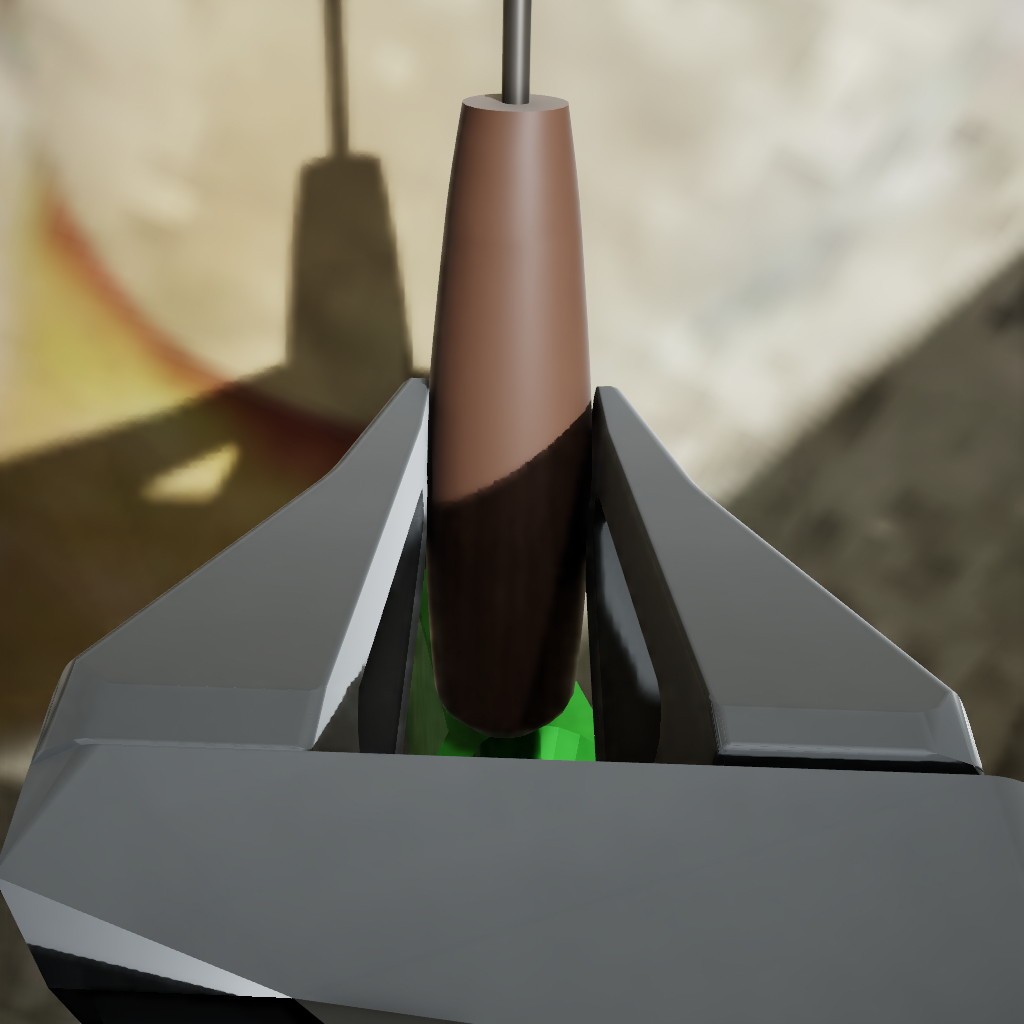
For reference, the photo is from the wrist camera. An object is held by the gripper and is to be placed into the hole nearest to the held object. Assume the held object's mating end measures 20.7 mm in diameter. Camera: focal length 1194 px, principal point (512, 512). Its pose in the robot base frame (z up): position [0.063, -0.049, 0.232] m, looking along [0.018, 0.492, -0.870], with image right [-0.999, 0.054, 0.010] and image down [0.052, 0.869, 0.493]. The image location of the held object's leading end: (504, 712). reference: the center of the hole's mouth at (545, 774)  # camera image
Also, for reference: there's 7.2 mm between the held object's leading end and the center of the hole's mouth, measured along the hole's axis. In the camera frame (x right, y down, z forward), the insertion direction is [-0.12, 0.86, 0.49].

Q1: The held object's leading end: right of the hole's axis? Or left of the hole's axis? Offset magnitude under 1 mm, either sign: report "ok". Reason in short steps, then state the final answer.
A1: Leading end at (504, 712), hole at (545, 774)
Gap along the axis ≈ 7.2 mm
Pushed straight in, it lands at (498, 750)
Its miss has a component of 50.4 px left
Scale that way ≈ 6.81 px/mm
Offset = 50.4 / 6.81 = 7.4 mm
So: Left
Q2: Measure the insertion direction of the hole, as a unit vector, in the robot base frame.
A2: [0.17, 0.98, 0.00]
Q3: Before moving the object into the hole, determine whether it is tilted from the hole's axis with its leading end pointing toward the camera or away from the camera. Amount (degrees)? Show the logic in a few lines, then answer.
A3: Leading end at (504, 712)
50 mm back along its center line: (510, 392)
If it were straight, that would be at (551, 398)
The difference has a component of 1.6 px away from the camera
At about 3.23 px/mm, that's 1.6 / 3.23 = 0.5 mm
Its back end leans asin(0.5 / 50) = 1° that way, so its leading end points toward the camera
So: Toward, 1°
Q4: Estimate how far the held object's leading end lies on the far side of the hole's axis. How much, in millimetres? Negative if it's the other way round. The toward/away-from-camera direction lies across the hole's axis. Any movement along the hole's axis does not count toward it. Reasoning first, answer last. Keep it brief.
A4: Leading end at (504, 712), hole at (545, 774)
Gap along the axis ≈ 7.2 mm
Pushed straight in, it lands at (498, 750)
Its miss has a component of 15.5 px away from the camera
Scale that way ≈ 4.54 px/mm
Offset = 15.5 / 4.54 = 3.4 mm
So: 3.4
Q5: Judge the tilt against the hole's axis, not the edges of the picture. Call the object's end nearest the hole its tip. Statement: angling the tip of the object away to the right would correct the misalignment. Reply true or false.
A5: false
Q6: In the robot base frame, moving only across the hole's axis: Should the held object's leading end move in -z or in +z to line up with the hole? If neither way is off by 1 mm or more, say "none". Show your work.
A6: Move right ≈ 7.4 mm, along [-0.98, 0.17, 0.13]
Move away from the camera ≈ -3.4 mm, along [-0.12, 0.02, -0.99]
z: 7.4 × 0.13 + -3.4 × -0.99 = 4.3 mm
So: +z
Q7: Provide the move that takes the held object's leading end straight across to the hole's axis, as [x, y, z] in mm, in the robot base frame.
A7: [-6.8, 1.2, 4.3]
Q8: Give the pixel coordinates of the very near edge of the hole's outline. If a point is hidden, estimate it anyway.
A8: (538, 827)
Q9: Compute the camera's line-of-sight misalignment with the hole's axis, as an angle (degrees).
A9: 49°
